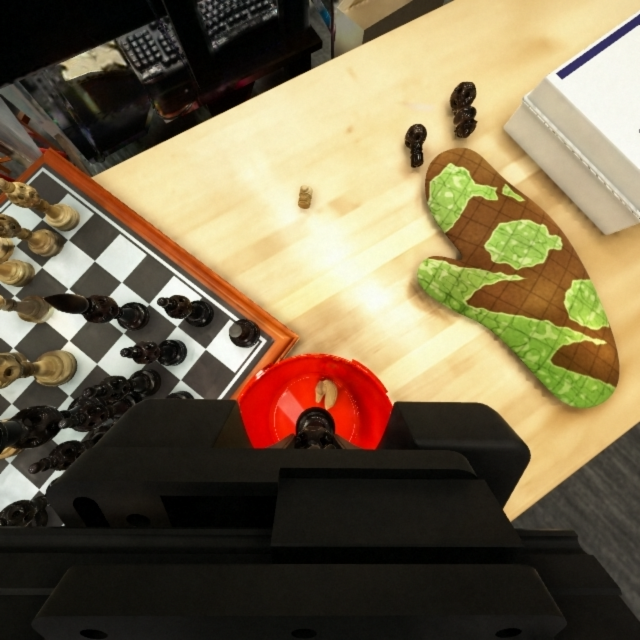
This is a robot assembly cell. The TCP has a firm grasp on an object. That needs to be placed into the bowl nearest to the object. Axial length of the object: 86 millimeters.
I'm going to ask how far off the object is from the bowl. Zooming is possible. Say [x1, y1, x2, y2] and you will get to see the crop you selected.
[130, 250, 520, 640]
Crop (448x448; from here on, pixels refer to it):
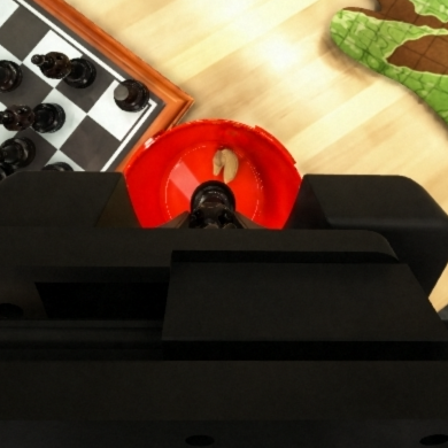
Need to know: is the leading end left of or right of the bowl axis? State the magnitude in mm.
right, 0.8 mm
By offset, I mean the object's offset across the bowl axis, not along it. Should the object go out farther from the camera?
Yes
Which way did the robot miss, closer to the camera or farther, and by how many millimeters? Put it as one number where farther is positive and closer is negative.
-12.6 mm
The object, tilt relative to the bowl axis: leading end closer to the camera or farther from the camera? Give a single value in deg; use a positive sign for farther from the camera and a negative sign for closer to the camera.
1
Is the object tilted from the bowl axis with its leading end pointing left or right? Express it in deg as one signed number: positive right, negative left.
0
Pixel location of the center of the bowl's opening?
[212, 222]
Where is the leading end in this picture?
[212, 204]
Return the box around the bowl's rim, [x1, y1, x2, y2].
[112, 122, 309, 332]
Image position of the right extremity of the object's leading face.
[236, 203]
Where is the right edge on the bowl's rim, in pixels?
[310, 219]
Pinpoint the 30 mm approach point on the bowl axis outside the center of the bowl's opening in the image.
[212, 240]
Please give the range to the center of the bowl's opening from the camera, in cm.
21.4 cm
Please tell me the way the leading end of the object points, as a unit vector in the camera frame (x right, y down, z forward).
[-0.03, 0.16, 0.99]
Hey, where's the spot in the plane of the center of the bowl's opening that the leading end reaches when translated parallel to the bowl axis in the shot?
[212, 202]
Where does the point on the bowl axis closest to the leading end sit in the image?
[212, 224]
